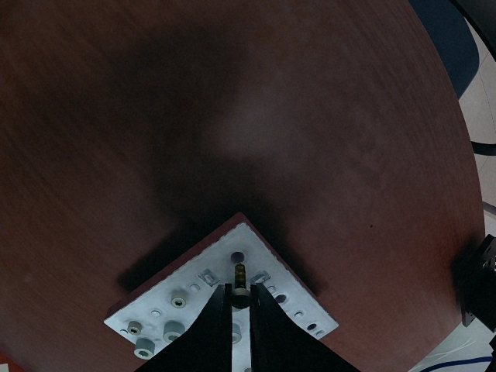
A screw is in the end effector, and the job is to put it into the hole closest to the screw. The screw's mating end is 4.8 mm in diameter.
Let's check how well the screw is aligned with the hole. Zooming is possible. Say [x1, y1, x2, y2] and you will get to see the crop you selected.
[190, 210, 290, 310]
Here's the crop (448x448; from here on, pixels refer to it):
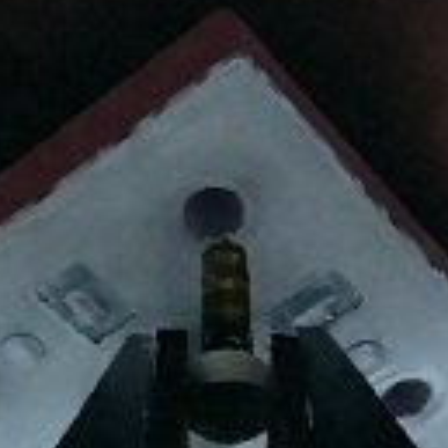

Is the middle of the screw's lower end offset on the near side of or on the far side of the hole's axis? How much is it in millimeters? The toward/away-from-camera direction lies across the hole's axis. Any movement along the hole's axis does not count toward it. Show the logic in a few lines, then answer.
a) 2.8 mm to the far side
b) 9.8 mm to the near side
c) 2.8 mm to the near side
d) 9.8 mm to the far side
Leading end at (223, 251), hole at (213, 214)
Gap along the axis ≈ 3.3 mm
Pushed straight in, it lands at (219, 234)
Its miss has a component of 20.8 px to the far side
Scale that way ≈ 7.56 px/mm
Offset = 20.8 / 7.56 = 2.8 mm
So: a

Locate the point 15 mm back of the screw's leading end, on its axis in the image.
(226, 343)

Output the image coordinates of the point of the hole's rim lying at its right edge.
(243, 207)

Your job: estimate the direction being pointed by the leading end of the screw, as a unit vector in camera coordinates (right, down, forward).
[-0.05, -0.30, 0.95]

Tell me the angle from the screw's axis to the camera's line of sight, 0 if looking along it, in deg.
36°

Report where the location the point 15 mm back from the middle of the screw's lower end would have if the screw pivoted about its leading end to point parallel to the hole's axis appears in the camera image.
(244, 341)
